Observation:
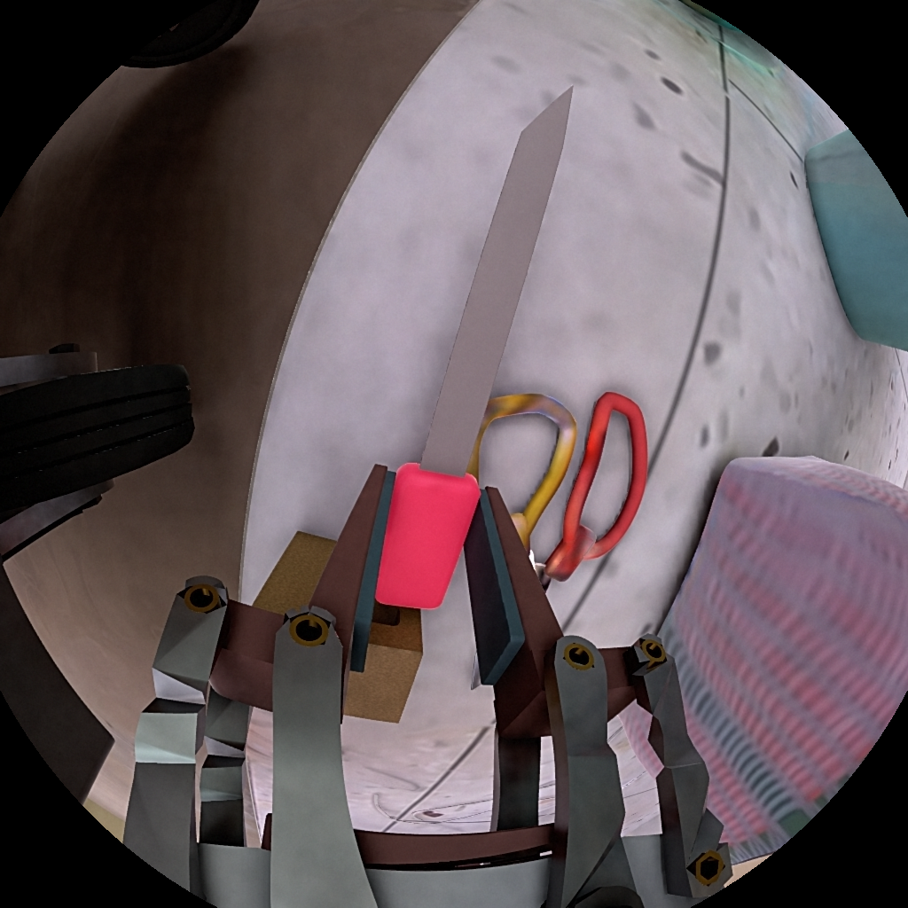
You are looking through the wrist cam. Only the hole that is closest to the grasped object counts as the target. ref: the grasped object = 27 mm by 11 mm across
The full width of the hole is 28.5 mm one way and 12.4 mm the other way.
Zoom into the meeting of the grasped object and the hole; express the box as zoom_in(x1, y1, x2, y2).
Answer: zoom_in(190, 360, 520, 690)
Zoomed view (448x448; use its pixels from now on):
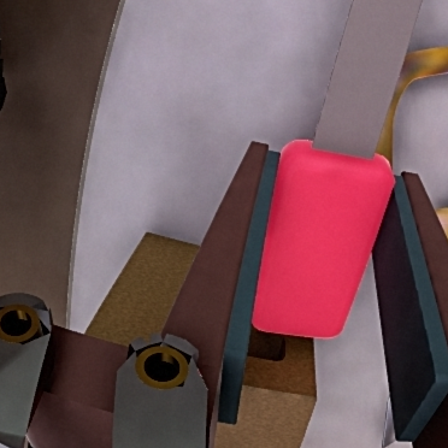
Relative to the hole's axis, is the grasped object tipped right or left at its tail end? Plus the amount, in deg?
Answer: 0.5° left
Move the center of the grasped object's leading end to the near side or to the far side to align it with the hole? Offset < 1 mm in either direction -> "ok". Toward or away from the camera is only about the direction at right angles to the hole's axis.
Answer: Near side
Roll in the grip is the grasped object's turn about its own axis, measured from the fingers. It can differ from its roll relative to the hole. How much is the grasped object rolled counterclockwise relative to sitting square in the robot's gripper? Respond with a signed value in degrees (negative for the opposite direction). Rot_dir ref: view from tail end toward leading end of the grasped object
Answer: 3.4
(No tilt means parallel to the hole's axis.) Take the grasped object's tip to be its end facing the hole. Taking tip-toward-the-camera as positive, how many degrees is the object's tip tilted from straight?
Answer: -10.2 degrees
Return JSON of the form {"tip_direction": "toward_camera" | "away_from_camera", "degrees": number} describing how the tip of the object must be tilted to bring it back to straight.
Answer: {"tip_direction": "toward_camera", "degrees": 10.2}
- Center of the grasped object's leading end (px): (294, 324)
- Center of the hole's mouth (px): (237, 339)
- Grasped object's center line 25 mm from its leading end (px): (311, 262)
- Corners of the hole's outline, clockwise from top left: (193, 316), (285, 336), (285, 362), (185, 342)
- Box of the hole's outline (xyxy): [185, 316, 285, 362]
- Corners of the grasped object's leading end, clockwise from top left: (253, 306), (332, 317), (335, 342), (252, 332)
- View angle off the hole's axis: 49.7°
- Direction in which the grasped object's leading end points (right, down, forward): [-0.26, 0.89, 0.38]
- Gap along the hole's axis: 7.4 mm
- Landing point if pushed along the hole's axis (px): (288, 343)
